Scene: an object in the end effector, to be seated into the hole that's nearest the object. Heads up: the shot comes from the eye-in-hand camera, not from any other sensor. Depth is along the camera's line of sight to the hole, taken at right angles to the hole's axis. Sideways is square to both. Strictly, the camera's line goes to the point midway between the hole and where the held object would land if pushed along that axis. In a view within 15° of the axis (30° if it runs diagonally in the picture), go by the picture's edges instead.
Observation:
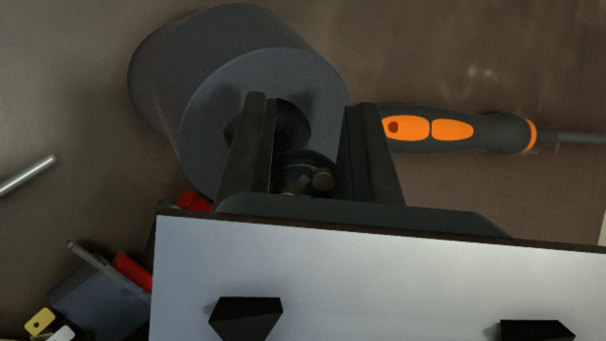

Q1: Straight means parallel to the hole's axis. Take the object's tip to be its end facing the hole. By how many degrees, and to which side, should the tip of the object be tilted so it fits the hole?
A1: 23° to the left
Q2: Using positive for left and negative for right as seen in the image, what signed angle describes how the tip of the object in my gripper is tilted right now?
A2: -23°
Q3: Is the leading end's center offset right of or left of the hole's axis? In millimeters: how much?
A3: 0.0 mm
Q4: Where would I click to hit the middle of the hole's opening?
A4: (268, 133)
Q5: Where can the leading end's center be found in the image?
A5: (302, 182)
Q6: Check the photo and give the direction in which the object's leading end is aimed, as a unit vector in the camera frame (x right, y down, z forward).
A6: [0.06, -0.61, 0.79]
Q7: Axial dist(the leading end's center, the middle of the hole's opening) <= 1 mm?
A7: No
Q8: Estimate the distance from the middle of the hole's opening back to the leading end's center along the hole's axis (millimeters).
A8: 24.6
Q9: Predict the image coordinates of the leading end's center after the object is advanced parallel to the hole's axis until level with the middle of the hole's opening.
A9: (269, 134)
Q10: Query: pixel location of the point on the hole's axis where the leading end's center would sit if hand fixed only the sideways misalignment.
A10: (301, 181)
